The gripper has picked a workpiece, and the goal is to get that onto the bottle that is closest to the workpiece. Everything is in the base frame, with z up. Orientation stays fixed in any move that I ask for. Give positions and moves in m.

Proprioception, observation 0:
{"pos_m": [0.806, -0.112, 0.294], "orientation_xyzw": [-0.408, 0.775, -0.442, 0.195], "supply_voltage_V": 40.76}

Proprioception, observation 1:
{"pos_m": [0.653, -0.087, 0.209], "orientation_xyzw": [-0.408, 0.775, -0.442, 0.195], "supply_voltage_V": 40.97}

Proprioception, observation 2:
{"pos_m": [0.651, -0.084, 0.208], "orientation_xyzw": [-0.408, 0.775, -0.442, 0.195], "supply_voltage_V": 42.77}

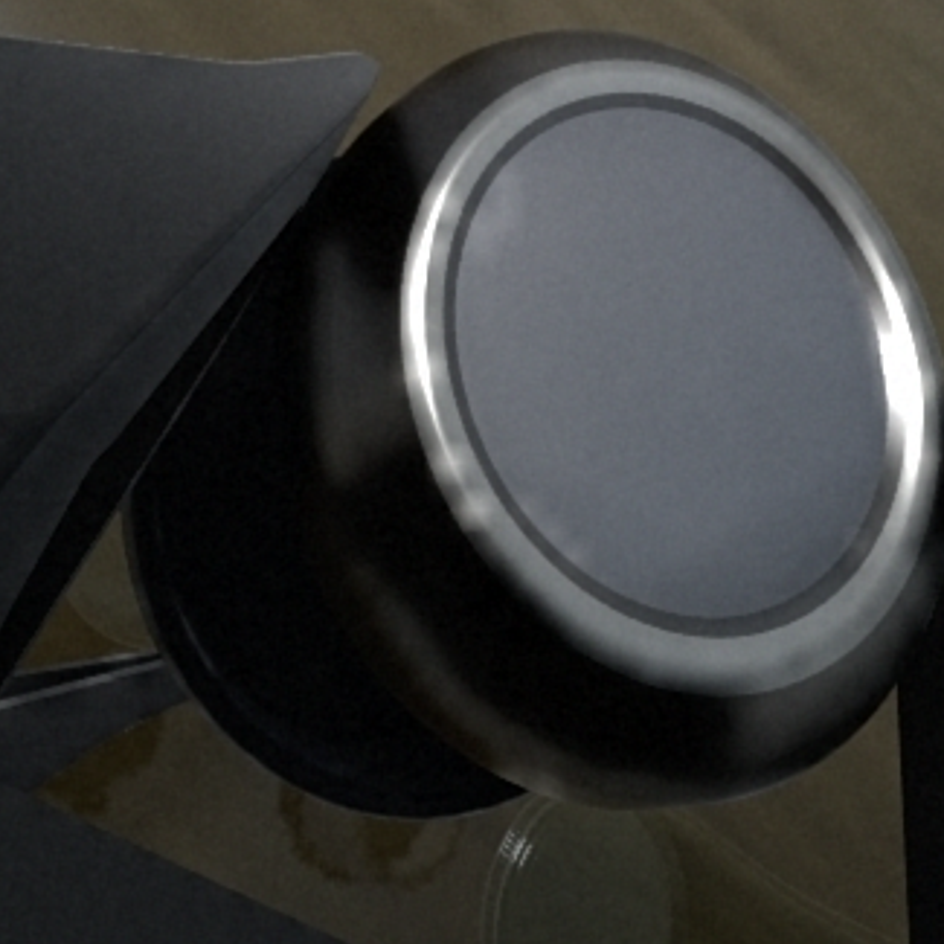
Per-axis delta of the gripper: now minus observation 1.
[-0.002, 0.003, -0.001]
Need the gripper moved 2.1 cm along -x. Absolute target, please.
[0.630, -0.084, 0.208]
